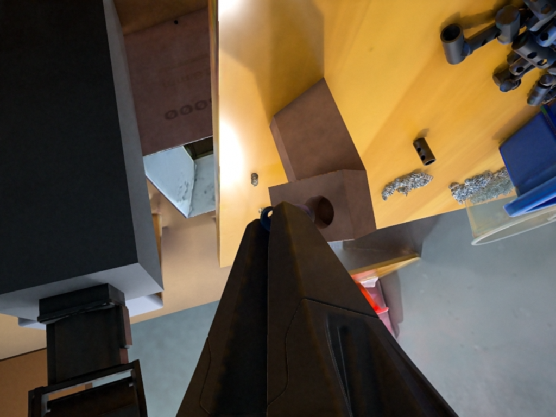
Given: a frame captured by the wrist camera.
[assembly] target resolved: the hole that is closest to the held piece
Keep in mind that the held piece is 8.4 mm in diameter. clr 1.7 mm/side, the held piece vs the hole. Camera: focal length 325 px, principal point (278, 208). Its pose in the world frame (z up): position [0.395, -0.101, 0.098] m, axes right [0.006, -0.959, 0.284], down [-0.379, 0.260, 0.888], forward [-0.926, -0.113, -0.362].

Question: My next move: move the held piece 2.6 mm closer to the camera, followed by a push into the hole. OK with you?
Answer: Not yet. Swing the held piece's rear end 5° closer to the camera, pivoting on its leading end. Then make that move, and guide it straight in.
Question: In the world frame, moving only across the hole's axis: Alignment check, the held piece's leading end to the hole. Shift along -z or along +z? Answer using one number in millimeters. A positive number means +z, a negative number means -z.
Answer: 0.5
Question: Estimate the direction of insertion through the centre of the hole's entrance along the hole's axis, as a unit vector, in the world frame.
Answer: [-0.73, -0.65, -0.21]
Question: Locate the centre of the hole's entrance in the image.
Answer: (318, 212)
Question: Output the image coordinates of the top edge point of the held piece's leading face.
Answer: (302, 203)
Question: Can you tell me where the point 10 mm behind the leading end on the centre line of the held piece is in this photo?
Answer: (287, 218)
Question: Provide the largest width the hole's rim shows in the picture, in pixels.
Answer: 34
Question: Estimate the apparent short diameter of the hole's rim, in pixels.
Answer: 30
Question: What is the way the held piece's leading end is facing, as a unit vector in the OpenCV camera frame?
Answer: [0.63, -0.06, 0.77]
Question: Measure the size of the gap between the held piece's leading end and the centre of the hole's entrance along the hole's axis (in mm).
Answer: 4.9
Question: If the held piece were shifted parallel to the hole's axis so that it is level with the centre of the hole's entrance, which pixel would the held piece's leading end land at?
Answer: (311, 214)
